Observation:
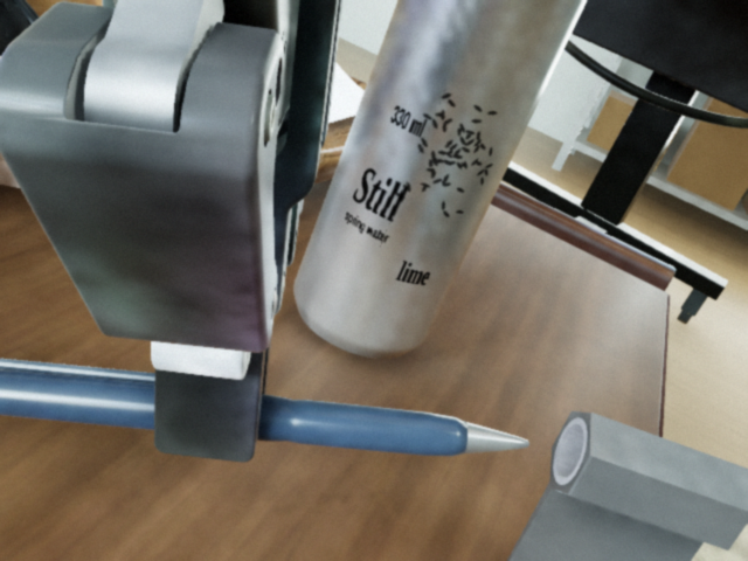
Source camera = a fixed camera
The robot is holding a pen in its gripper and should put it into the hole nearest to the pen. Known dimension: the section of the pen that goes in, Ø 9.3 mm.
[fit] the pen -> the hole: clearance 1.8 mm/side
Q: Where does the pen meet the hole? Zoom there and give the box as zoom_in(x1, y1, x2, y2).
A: zoom_in(390, 291, 660, 561)
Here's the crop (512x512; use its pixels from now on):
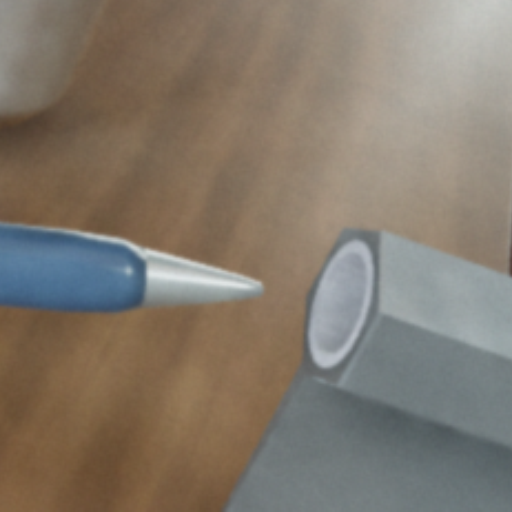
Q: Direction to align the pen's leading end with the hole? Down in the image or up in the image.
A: up
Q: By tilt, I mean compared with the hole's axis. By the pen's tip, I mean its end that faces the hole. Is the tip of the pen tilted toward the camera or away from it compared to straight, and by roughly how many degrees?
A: Toward the camera, 5°
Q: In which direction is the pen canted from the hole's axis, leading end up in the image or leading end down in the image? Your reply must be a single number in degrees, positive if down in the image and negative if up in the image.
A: -14
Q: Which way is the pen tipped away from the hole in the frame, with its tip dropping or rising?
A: rising
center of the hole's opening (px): (340, 303)
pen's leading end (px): (264, 290)
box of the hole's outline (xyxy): [314, 251, 367, 355]
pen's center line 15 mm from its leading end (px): (141, 278)
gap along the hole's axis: 9 mm
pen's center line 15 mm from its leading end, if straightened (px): (149, 250)
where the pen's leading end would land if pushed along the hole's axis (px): (334, 314)
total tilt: 14°
